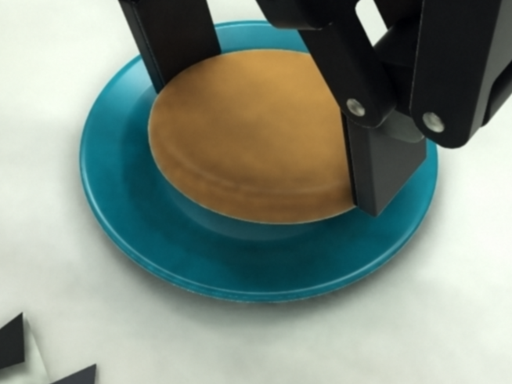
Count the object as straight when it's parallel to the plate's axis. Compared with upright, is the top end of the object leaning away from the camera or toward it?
away

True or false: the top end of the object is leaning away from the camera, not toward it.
True

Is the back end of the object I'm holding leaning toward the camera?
No.

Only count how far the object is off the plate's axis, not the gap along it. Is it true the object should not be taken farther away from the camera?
No

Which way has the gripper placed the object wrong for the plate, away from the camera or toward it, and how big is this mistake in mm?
Toward the camera, 8.1 mm.

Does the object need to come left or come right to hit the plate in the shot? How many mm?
Left, 4.2 mm

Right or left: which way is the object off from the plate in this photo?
It's off to the right.

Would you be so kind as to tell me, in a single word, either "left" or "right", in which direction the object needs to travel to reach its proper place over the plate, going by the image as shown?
left
